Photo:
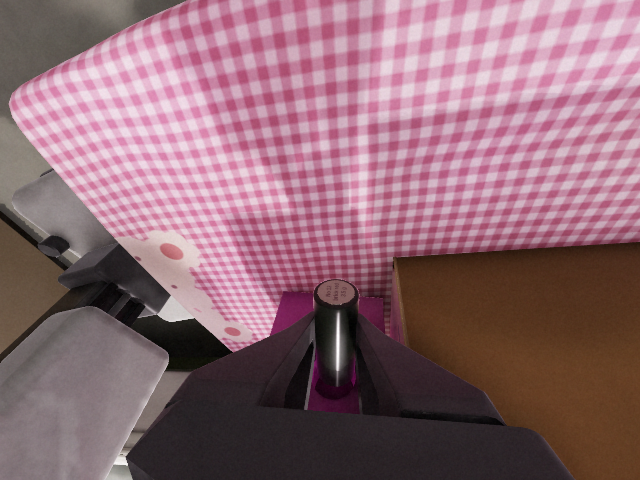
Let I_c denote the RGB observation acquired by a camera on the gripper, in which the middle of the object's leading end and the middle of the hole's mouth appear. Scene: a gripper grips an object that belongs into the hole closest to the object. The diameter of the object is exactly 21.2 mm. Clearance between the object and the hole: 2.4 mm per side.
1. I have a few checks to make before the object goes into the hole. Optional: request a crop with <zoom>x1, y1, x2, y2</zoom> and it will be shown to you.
<zoom>250, 240, 420, 410</zoom>
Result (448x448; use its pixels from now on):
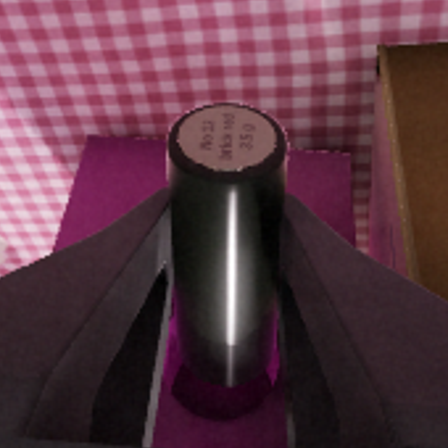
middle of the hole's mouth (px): (219, 353)
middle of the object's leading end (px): (225, 336)
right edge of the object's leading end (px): (275, 335)
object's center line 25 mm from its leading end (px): (225, 252)
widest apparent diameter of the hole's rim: 127 px
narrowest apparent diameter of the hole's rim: 118 px
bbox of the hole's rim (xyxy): [160, 294, 278, 420]
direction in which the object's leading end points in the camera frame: [0.03, 0.89, 0.46]
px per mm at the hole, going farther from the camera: 4.9
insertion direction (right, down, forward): [0.06, 0.77, 0.64]
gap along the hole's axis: 9.1 mm
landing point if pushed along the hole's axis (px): (226, 353)
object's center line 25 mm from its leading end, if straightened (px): (222, 279)
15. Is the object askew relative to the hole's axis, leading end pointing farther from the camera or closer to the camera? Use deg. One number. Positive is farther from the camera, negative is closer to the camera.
-13
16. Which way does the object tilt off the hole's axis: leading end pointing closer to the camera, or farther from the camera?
closer
